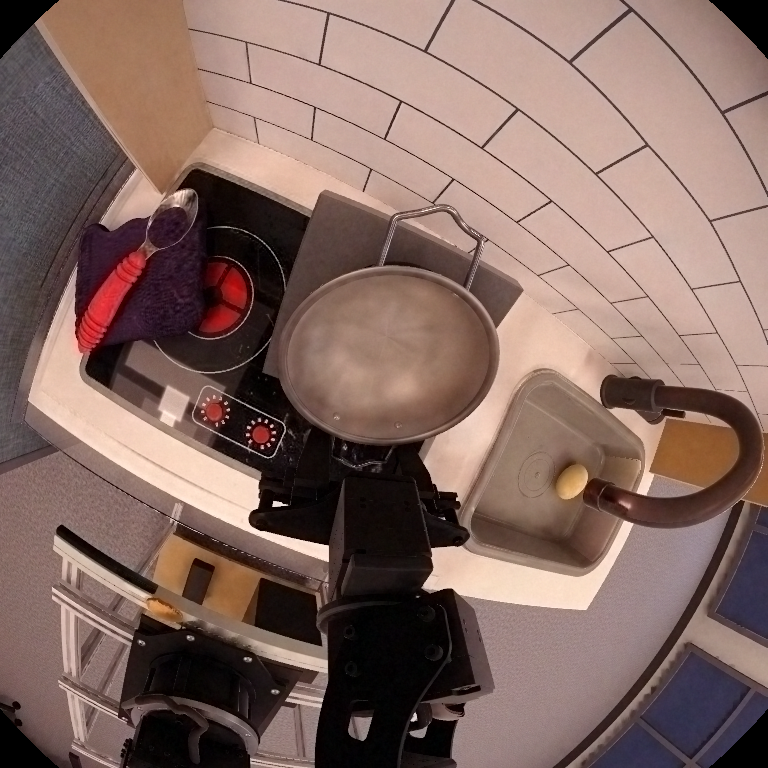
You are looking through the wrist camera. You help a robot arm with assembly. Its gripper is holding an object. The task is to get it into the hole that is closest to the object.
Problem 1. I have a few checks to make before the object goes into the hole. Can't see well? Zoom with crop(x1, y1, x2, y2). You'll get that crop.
crop(250, 180, 520, 450)
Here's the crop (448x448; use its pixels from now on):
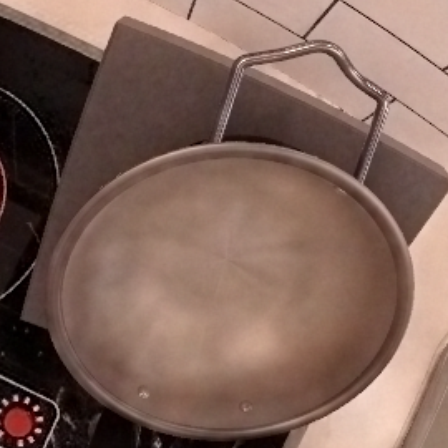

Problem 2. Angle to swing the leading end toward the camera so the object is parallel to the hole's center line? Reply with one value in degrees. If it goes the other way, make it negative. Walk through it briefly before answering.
Leading end at [226, 257]
30 mm back along its center line: [231, 319]
If it were straight, that would be at [222, 318]
The difference has a component of 0.9 px away from the camera
At about 2.99 px/mm, that's 0.9 / 2.99 = 0.3 mm
Its tail end leans asin(0.3 / 30) = 1° that way, so its leading end points toward the camera
So: -1

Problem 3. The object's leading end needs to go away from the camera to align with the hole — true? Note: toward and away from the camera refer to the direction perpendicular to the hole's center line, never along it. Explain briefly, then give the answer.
Leading end at [226, 257], hole at [241, 242]
Gap along the axis ≈ 20.0 mm
Pushed straight in, it lands at [228, 226]
Its miss has a component of 15.0 px toward the camera
Scale that way ≈ 2.57 px/mm
Offset = 15.0 / 2.57 = 5.8 mm
So: yes
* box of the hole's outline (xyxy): [128, 135, 354, 329]
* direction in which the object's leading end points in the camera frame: [-0.04, -0.65, 0.76]
